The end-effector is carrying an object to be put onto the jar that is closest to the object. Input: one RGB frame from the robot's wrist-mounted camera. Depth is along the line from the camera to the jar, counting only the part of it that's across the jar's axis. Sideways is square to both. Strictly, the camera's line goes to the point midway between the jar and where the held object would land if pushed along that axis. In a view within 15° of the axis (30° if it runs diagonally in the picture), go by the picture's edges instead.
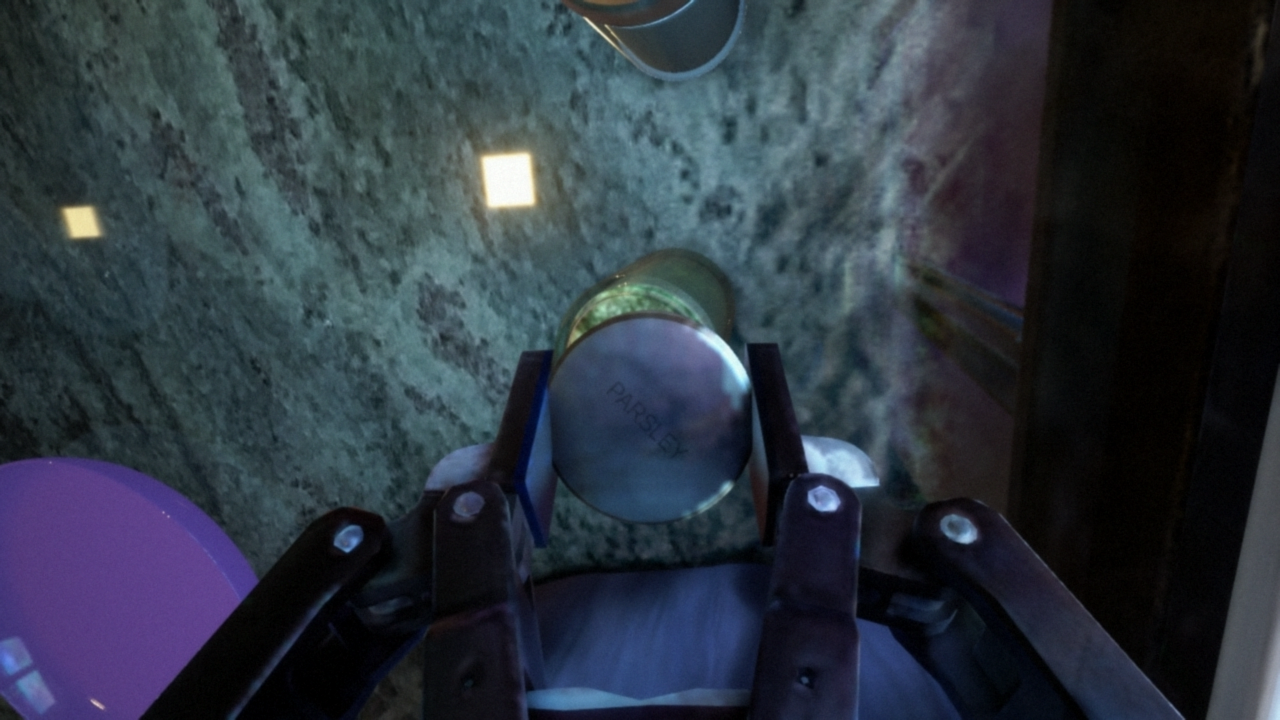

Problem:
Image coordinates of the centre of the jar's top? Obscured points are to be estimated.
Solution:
[630, 367]

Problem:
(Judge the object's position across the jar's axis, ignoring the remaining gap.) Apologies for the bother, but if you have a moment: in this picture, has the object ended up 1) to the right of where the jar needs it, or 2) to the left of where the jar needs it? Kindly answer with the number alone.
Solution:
1

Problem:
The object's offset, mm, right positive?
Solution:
9 mm

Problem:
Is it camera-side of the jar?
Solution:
No.

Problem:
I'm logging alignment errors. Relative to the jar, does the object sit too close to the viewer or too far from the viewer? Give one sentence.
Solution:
It sits too far from the viewer.

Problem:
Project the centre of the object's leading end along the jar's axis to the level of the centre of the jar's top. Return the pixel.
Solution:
[659, 391]

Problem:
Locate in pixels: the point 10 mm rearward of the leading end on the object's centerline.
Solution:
[648, 418]

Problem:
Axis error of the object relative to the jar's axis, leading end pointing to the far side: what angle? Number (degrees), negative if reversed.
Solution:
12

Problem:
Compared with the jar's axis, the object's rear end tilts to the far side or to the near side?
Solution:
Near side

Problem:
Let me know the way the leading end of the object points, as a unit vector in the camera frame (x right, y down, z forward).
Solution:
[0.05, -0.11, 0.99]

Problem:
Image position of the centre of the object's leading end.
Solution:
[650, 409]
